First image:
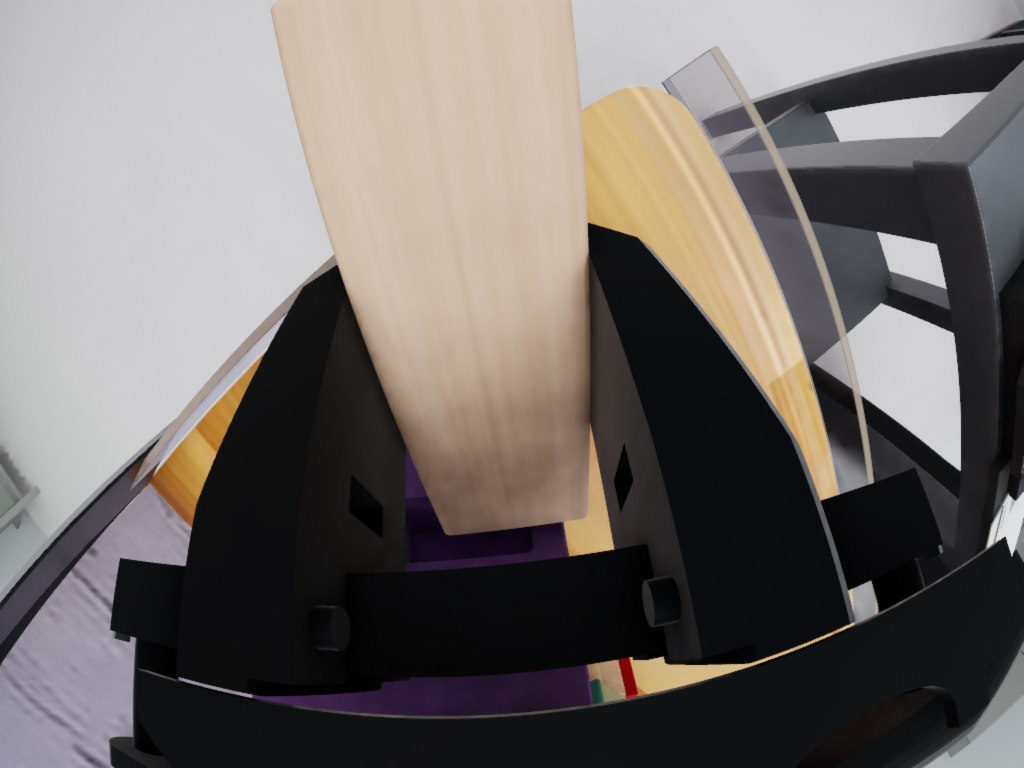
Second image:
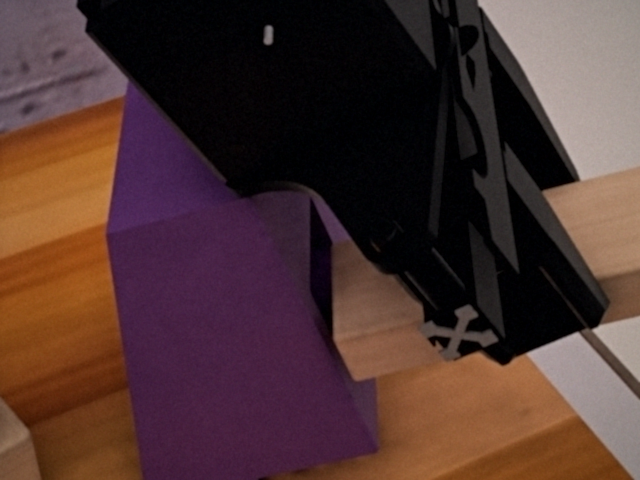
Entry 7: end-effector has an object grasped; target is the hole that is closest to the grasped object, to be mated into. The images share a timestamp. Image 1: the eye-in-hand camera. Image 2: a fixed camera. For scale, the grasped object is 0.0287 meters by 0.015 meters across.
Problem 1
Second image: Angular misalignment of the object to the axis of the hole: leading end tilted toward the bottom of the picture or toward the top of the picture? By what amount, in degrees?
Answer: 0 deg

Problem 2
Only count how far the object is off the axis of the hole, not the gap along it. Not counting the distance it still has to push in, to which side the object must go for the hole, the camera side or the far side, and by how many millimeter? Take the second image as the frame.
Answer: To the far side, 6.9 mm.

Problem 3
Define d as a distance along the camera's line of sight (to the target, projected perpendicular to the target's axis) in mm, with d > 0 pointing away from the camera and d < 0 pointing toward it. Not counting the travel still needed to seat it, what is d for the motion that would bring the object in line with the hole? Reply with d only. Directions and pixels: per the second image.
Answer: 6.9

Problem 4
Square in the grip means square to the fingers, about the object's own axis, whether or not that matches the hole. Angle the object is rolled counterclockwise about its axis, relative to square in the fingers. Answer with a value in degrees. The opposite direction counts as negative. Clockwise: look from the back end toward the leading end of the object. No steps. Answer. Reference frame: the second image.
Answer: 1

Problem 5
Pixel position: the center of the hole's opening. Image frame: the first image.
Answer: (458, 524)

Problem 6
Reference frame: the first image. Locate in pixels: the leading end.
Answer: (513, 499)

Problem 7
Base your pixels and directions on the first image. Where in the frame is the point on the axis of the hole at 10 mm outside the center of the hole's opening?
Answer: (447, 498)

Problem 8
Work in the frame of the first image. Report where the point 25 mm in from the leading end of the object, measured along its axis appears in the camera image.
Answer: (496, 414)

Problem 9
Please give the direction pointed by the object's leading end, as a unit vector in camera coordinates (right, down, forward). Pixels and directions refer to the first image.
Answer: [0.11, 0.75, 0.65]

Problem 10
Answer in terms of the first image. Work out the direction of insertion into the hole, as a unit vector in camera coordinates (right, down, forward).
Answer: [0.10, 0.75, 0.65]

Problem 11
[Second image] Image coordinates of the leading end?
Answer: (341, 311)

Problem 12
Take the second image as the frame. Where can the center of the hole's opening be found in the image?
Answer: (322, 266)

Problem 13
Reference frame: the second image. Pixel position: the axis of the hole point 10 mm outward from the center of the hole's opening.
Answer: (365, 256)

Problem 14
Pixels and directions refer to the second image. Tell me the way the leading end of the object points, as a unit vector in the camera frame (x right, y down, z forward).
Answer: [-0.95, 0.24, 0.22]

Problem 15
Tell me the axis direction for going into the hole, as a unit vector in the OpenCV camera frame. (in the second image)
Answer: [-0.95, 0.24, 0.23]

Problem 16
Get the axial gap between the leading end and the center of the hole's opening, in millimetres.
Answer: 3.4

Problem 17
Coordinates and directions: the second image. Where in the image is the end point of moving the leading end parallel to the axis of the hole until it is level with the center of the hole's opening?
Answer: (326, 315)

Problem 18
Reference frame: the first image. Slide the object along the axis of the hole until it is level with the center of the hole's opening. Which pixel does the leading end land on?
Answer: (515, 508)
